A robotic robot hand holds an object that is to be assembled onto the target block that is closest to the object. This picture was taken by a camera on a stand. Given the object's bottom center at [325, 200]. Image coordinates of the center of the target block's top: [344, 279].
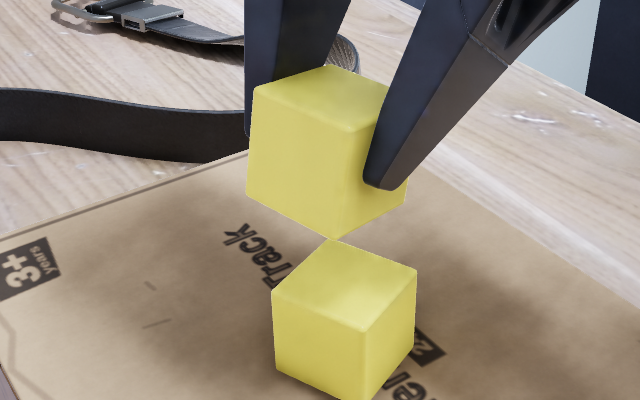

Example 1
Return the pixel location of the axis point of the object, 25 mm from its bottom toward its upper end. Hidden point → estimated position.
[339, 93]
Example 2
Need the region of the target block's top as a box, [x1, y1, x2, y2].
[268, 235, 419, 330]
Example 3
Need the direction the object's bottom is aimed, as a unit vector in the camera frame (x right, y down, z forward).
[-0.11, 0.87, 0.47]
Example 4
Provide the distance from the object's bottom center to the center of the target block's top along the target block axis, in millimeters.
22.7 mm
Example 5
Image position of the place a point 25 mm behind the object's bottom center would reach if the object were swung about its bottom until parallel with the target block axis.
[323, 97]
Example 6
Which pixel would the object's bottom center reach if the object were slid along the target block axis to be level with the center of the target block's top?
[327, 281]
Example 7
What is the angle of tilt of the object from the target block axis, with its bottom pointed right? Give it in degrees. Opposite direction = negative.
-7.6
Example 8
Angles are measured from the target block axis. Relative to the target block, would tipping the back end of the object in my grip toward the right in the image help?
No
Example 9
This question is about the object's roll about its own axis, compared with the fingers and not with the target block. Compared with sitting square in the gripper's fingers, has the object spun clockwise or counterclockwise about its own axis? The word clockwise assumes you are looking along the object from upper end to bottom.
Clockwise
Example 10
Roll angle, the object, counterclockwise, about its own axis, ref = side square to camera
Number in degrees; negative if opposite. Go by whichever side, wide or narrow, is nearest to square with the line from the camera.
-35.9
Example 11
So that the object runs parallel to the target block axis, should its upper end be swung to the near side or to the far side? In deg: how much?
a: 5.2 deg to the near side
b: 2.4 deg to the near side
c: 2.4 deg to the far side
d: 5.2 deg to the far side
a
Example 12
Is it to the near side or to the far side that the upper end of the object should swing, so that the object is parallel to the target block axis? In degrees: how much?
Near side, 5.2 deg
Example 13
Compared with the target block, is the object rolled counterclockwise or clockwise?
Clockwise
